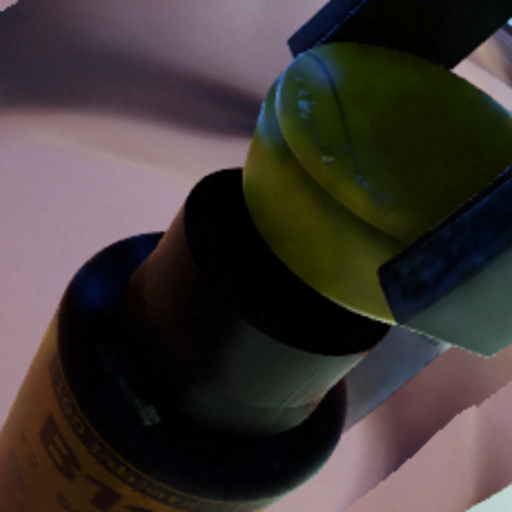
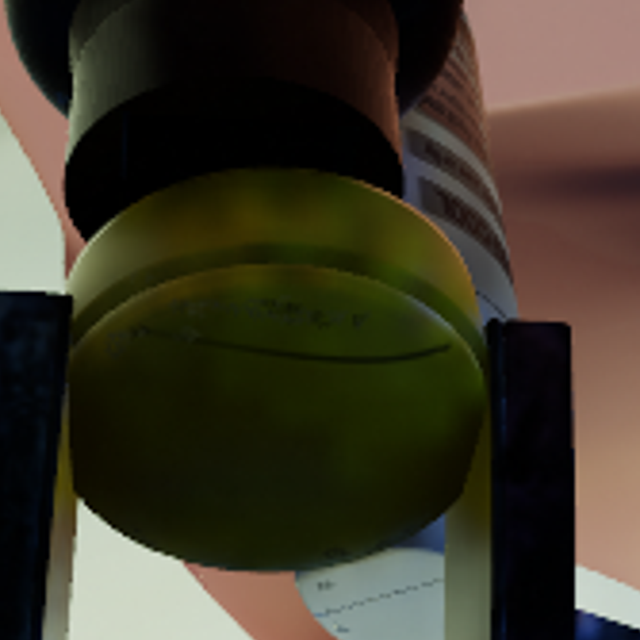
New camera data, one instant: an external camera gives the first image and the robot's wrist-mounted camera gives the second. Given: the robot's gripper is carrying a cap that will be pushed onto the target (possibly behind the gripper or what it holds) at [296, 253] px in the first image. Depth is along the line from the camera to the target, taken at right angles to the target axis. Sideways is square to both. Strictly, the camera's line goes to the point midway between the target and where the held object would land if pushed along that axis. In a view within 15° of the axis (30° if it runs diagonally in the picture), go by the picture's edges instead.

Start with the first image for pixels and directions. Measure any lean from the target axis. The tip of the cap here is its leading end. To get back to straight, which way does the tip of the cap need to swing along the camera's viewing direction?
Toward the camera

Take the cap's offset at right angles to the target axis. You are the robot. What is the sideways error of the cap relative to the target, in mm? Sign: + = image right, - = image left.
+5.1 mm

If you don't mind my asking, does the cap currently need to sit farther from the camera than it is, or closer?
closer

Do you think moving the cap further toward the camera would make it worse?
No

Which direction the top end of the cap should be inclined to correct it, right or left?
It should be inclined to the right.

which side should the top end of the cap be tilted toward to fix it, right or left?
right
